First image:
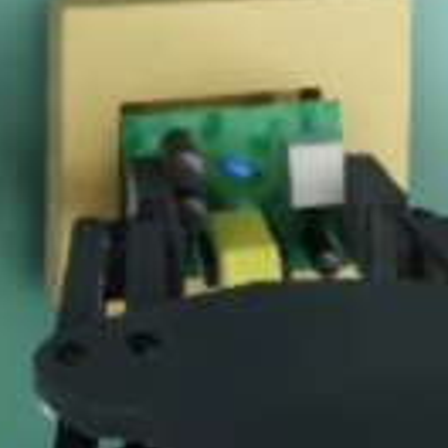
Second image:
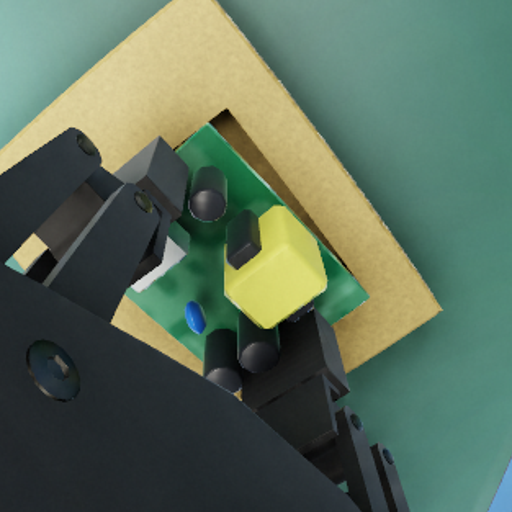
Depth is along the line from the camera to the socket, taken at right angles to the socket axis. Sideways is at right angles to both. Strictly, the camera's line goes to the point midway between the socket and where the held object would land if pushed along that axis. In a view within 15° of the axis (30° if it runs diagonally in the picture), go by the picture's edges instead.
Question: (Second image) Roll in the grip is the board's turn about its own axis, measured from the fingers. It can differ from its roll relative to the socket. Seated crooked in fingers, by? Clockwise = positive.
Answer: -3°

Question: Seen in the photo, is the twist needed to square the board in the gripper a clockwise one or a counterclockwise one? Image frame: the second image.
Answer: It's a clockwise twist.

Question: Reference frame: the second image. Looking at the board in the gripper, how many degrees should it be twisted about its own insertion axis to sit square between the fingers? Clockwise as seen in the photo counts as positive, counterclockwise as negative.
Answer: 3°

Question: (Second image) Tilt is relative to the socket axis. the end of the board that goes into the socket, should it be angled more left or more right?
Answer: right

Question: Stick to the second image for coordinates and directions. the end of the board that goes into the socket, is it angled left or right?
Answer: left

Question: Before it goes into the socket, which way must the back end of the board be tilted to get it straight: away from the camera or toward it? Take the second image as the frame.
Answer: The back end must be tilted 9° toward the camera.

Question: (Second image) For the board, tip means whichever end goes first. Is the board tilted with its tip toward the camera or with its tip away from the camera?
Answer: It's tilted 9° with its tip toward the camera.

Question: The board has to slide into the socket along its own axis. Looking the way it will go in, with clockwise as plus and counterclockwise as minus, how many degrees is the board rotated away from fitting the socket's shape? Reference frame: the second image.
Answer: -4°
